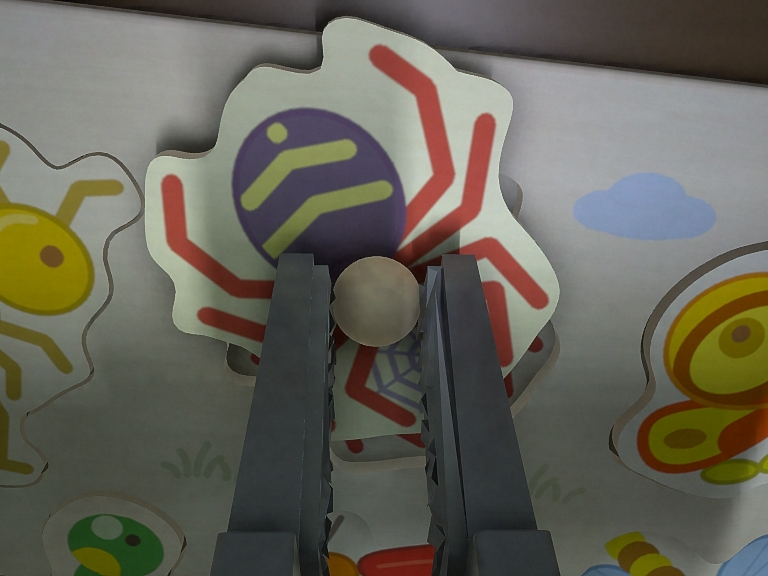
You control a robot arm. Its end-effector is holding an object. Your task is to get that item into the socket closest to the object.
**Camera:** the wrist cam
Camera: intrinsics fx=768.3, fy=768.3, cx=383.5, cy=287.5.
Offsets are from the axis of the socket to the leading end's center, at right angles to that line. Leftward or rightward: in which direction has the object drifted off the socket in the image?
Leftward

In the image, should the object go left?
No

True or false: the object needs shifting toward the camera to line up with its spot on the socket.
False
